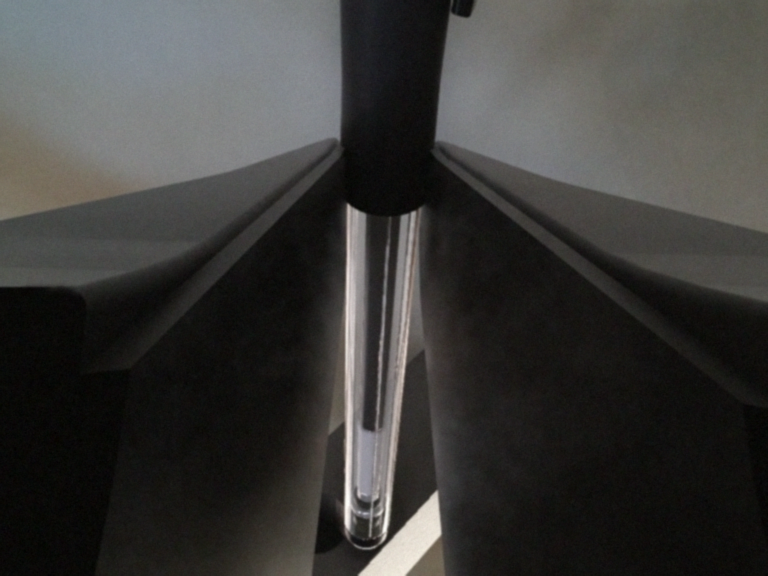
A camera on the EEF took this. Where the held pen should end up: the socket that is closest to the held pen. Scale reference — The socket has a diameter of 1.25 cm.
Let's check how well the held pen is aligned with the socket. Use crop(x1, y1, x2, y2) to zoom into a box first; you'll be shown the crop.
crop(240, 316, 500, 576)
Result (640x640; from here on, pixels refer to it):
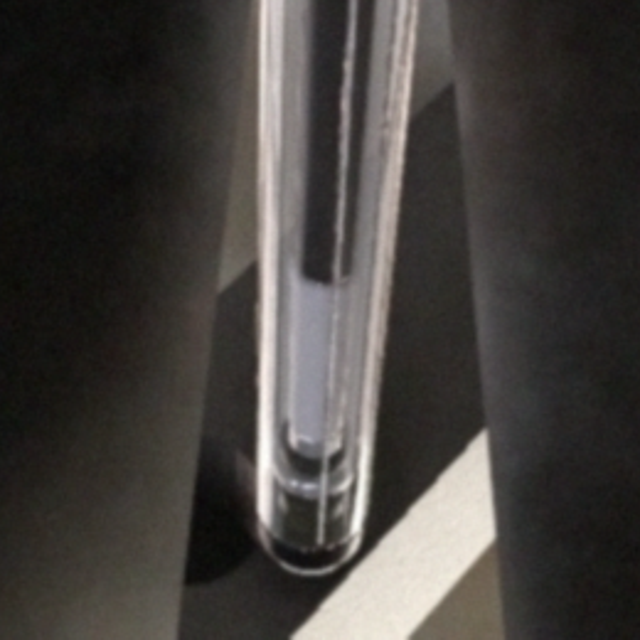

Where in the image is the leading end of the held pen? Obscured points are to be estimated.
[310, 531]

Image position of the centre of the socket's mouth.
[188, 507]

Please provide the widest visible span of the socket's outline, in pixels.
157

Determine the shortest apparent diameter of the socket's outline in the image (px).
148

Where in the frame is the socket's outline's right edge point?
[266, 509]

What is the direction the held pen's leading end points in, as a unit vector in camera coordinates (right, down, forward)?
[-0.04, 0.72, 0.69]

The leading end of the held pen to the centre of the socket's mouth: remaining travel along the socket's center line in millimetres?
1.8 mm

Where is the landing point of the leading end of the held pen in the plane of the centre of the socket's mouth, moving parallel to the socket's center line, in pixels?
[309, 540]

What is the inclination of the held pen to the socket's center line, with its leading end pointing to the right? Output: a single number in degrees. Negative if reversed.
1

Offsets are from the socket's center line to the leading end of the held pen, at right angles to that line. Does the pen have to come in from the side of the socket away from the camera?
No

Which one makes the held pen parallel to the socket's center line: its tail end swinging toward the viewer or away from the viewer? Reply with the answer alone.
Toward

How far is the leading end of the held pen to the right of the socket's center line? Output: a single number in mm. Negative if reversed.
9.8

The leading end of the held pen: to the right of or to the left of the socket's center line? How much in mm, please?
9.8 mm right
